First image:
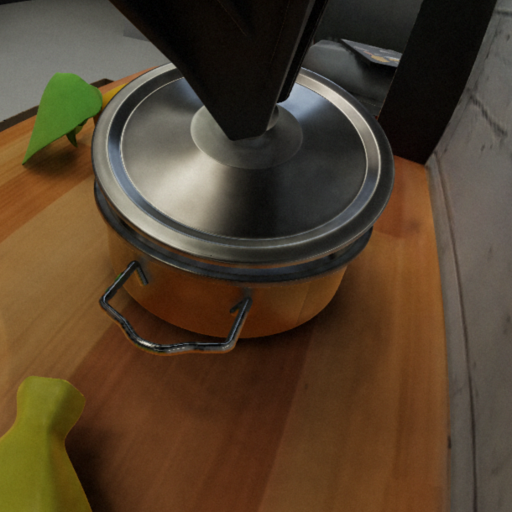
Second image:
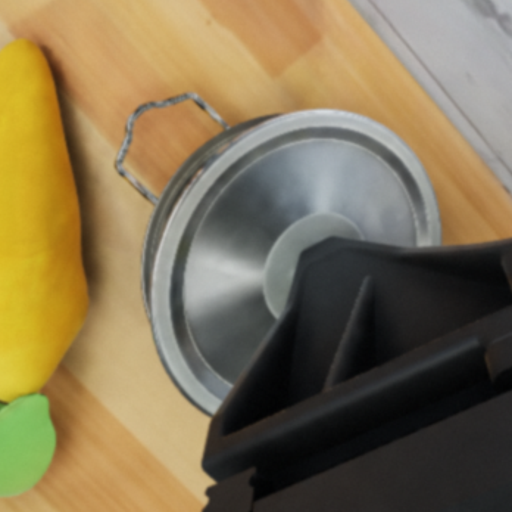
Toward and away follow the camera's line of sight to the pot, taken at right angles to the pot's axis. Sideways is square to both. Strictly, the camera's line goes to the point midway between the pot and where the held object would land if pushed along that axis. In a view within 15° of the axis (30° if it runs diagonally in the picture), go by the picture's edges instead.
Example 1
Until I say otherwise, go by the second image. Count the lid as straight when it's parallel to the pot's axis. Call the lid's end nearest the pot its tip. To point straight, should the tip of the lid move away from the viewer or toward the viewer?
away

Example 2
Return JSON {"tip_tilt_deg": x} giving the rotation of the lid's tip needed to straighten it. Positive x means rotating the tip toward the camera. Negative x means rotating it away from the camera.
{"tip_tilt_deg": -17}

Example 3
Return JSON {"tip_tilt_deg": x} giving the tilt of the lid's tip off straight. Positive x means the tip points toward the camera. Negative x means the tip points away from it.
{"tip_tilt_deg": 17}

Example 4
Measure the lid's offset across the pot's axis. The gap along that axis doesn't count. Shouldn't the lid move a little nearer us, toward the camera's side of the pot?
Yes

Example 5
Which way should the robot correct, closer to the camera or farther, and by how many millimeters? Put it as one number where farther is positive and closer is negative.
-2 mm

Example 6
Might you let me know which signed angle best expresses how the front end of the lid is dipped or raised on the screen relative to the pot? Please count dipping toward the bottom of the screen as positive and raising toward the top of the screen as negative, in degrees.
-2°

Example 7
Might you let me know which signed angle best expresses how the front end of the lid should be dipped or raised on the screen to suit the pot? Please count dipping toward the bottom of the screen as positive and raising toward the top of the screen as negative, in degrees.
+2°
